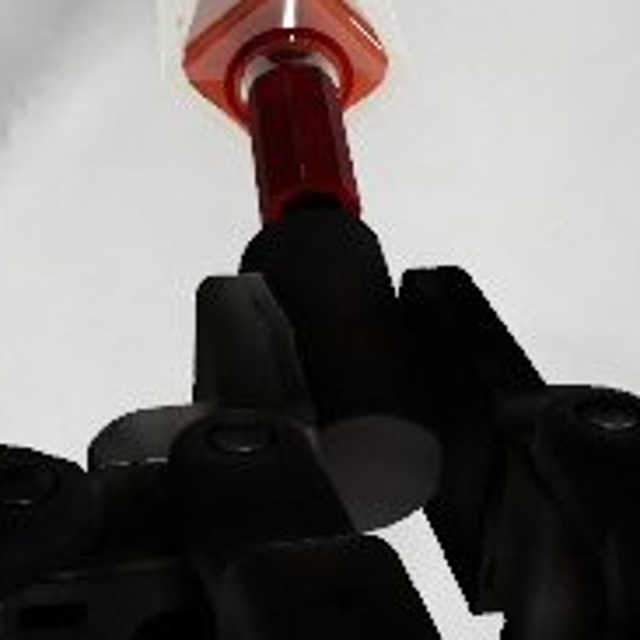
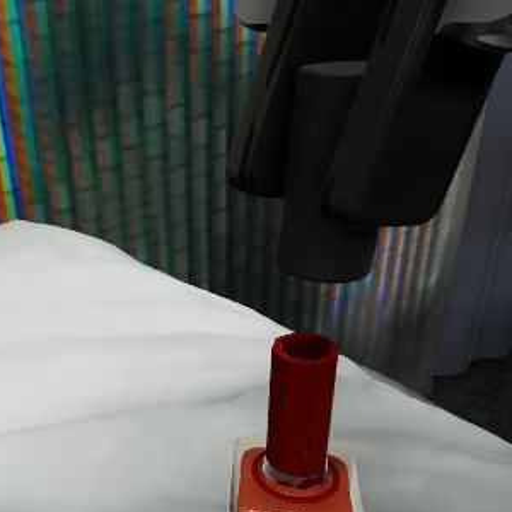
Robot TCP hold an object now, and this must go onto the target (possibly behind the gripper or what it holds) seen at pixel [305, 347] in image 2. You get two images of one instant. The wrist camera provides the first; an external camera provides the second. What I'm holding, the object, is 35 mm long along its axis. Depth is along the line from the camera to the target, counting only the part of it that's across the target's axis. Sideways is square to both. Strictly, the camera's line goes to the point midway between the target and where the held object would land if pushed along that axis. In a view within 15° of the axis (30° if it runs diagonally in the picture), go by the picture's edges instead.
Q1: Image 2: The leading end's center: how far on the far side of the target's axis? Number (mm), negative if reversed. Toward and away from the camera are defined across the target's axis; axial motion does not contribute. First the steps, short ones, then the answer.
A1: Image 2: leading end at (322, 265), target at (305, 347)
Image 1: leading end at (310, 266), target at (312, 221)
Let g be the gap along the axis, d the offset away from image 2's camera, and s the offset to the right in image 2
s ≈ 1.7 mm
In image 2 it looks 15.7 mm out along the axis: 0.87 g + 0.49 d = 15.7
In image 1 it looks 5.1 mm out along the axis: 0.61 g - 0.69 d - 0.38 s = 5.1
Solving: g = 15.2 mm, d = 5.1 mm
Answer: 5.1
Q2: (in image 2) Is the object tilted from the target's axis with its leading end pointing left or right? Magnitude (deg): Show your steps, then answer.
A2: Leading end at (322, 265)
30 mm back along its center line: (349, 96)
If it were straight, that would be at (337, 96)
The difference has a component of 12.2 px right
At about 6.67 px/mm, that's 12.2 / 6.67 = 1.8 mm
Its tail end leans asin(1.8 / 30) = 3° that way, so its leading end points left
Answer: 3° left
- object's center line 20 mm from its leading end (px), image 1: (339, 381)
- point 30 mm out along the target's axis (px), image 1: (338, 387)
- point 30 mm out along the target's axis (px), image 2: (317, 195)
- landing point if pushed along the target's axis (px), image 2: (315, 335)
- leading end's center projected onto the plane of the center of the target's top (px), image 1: (298, 188)
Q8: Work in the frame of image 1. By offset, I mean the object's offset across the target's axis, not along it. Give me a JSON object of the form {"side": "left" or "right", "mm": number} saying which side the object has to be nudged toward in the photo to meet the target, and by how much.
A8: {"side": "right", "mm": 1.0}
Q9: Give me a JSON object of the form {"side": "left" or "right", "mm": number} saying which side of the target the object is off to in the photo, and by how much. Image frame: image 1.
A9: {"side": "left", "mm": 1.0}
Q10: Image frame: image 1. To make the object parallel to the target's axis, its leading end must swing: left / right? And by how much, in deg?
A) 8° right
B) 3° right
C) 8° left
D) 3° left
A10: B
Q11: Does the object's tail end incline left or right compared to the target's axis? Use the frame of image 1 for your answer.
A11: right
